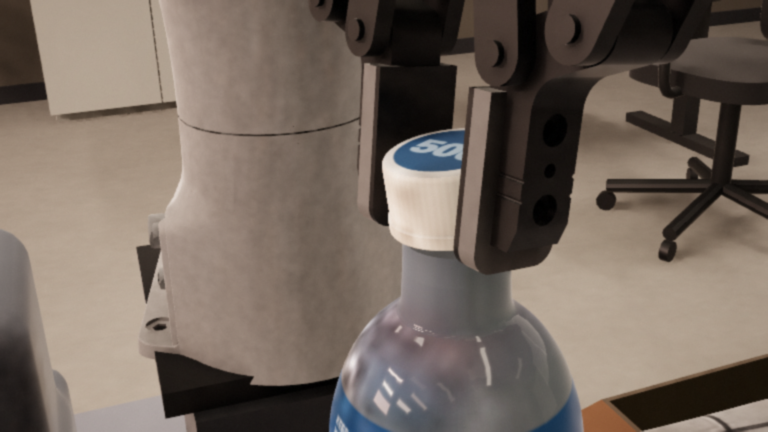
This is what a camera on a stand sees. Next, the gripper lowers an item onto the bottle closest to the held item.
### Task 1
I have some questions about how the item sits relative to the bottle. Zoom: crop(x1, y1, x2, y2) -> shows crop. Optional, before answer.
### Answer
crop(330, 70, 530, 270)
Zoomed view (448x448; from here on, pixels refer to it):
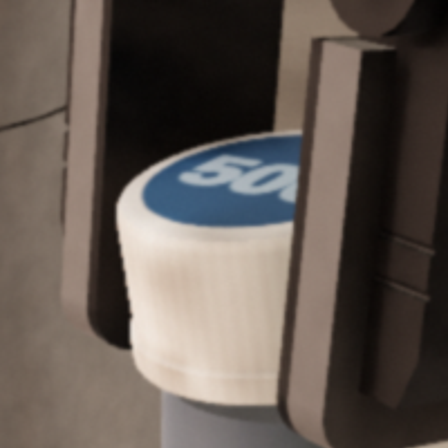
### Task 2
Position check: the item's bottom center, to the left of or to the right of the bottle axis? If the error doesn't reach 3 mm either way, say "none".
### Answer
none
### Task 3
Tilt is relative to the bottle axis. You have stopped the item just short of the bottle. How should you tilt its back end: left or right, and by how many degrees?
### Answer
Right, 7°
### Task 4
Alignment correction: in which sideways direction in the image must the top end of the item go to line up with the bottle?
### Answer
Right
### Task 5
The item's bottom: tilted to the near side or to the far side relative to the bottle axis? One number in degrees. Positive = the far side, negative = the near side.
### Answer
2
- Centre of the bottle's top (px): (283, 370)
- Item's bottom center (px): (285, 335)
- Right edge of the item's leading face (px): (440, 320)
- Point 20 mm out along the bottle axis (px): (285, 184)
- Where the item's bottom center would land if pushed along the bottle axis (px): (285, 369)
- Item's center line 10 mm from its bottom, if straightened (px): (286, 243)
